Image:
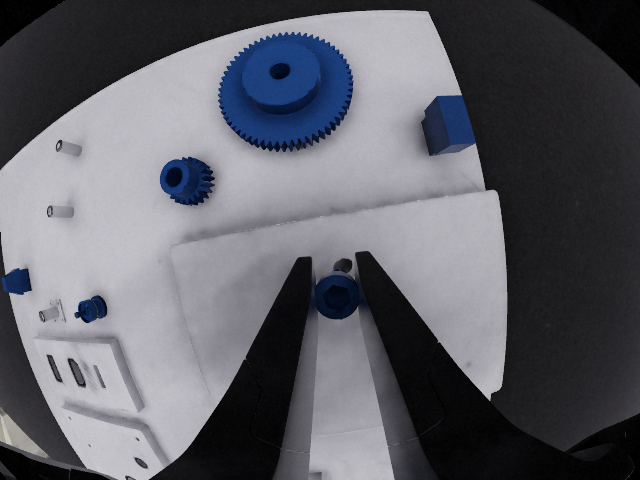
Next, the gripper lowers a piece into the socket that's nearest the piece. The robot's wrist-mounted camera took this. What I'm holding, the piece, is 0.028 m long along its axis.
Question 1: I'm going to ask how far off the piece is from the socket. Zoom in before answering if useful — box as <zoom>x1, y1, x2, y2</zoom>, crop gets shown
<zoom>290, 230, 390, 330</zoom>
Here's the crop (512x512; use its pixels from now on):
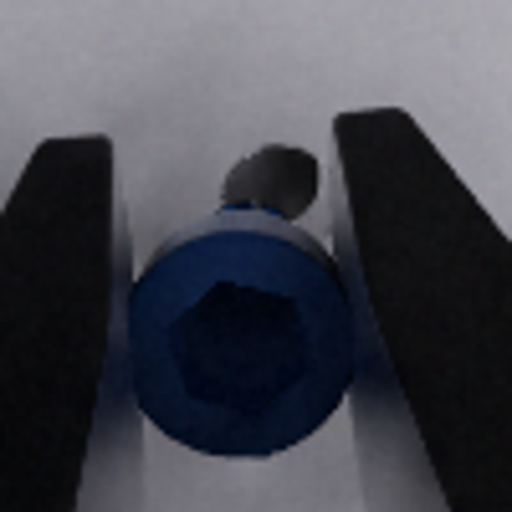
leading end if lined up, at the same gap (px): (285, 219)
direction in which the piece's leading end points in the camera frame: [0.09, -0.03, 1.00]
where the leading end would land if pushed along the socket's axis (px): (244, 237)

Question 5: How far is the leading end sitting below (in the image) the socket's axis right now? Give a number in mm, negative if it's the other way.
3

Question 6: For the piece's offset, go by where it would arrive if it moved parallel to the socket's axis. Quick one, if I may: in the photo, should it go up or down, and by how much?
Up, 3 mm
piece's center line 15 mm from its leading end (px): (243, 297)
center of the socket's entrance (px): (279, 203)
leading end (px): (248, 255)

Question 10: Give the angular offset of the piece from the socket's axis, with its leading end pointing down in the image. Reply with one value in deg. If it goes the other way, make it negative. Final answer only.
1

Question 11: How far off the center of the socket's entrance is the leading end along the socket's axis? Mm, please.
Unclear when looking along the axis: about 0 to 10 mm. A look from the side would help.

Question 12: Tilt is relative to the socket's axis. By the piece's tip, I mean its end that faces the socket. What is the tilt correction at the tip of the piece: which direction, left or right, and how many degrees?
Left, 4°

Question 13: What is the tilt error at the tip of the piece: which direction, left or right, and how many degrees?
Right, 4°
